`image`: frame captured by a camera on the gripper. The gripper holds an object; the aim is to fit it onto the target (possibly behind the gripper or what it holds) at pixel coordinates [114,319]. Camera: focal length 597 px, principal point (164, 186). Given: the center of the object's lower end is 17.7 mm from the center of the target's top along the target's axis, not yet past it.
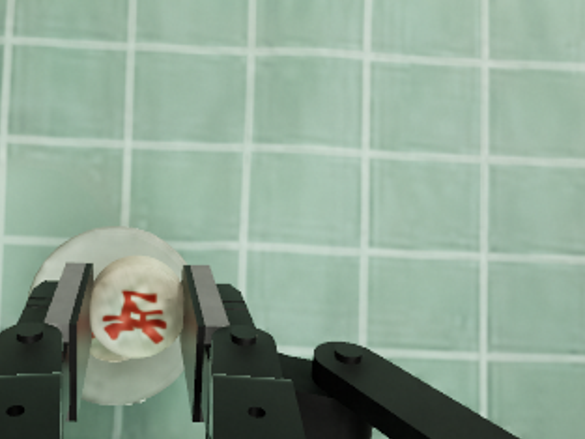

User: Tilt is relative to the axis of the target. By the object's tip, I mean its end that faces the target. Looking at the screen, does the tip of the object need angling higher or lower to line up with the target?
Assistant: Lower
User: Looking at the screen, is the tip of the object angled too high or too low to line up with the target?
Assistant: Too high
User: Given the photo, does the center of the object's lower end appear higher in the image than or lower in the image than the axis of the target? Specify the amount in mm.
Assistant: Higher, 8.3 mm
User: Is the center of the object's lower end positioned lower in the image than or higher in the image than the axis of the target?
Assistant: Higher
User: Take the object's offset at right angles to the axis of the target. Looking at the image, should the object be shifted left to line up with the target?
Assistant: Yes
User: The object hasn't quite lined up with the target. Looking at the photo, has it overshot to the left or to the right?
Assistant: It has overshot to the right.
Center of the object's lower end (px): (137, 298)
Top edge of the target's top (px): (114, 277)
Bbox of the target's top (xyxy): [72, 277, 155, 362]
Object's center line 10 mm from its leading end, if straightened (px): (136, 303)
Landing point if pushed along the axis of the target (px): (137, 291)
